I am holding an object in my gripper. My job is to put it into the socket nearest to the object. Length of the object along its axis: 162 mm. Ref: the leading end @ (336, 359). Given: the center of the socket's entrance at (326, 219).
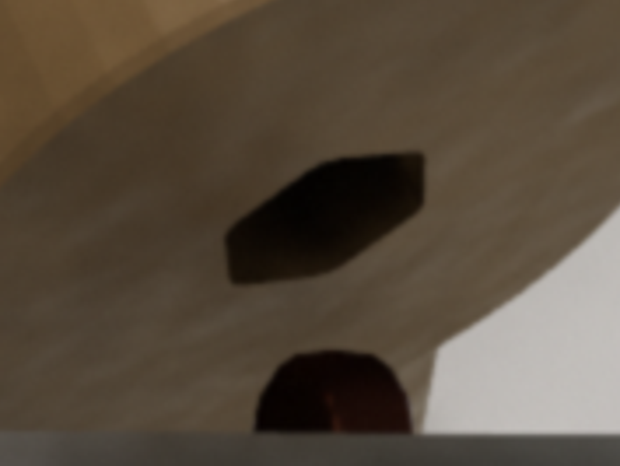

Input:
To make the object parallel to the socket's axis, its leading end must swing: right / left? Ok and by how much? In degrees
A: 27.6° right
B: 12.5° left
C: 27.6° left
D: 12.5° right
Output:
C
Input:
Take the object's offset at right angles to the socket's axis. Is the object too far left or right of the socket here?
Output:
left
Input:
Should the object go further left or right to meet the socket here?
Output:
right
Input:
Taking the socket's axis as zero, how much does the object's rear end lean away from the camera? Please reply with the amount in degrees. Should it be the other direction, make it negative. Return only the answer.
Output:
+9.6
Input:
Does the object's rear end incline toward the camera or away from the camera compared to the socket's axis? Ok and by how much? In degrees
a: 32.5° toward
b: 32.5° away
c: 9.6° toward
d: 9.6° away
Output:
d
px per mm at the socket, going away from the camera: 9.1
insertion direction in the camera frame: [-0.43, -0.80, 0.42]
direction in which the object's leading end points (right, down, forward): [0.01, -0.96, 0.26]
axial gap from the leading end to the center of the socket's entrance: 5.4 mm
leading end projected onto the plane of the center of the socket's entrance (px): (291, 270)
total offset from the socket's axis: 4.2 mm
